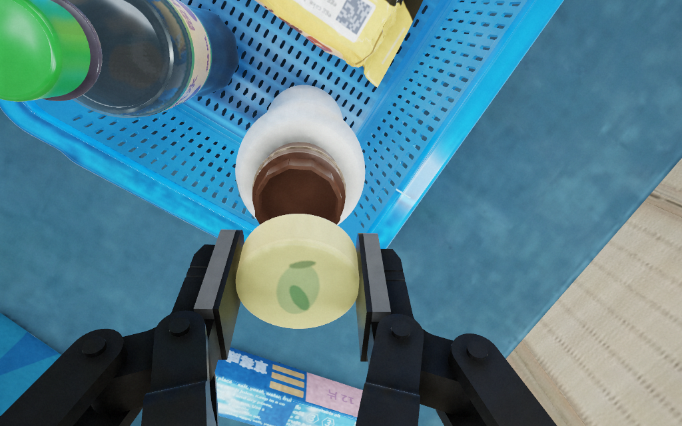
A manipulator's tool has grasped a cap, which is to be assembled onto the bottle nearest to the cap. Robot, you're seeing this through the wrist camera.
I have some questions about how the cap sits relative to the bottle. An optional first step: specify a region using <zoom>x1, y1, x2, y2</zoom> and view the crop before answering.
<zoom>180, 190, 410, 420</zoom>
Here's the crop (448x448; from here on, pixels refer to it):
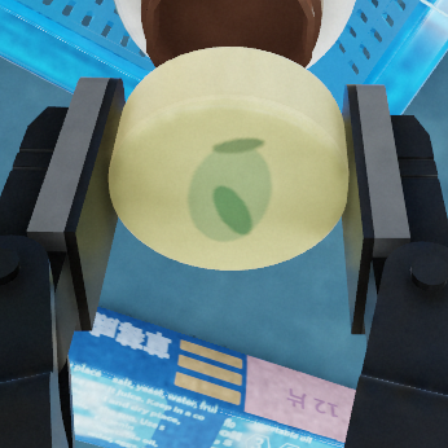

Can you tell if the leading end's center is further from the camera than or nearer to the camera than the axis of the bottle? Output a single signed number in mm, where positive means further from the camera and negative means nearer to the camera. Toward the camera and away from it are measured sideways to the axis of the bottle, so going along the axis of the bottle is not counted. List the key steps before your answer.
Leading end at (233, 133), bottle at (230, 35)
Gap along the axis ≈ 22.1 mm
Pushed straight on, it lands at (235, 85)
Its miss has a component of 49.7 px further from the camera
Scale that way ≈ 4.64 px/mm
Offset = 49.7 / 4.64 = 10.7 mm
Answer: 10.7

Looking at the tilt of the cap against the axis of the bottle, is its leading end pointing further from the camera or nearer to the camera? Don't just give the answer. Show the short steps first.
If it were straight, the cap would be seen about 26° from end-on
It's seen about 42° from end-on
Its back end leans 42 - 26 = 16° further from the camera, so its leading end points nearer to the camera
Answer: nearer

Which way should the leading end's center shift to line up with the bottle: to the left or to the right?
left

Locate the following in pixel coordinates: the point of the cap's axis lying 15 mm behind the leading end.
(229, 194)

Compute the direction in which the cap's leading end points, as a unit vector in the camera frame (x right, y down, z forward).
[-0.04, -0.58, 0.81]

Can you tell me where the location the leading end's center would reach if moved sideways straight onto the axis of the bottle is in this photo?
(226, 77)
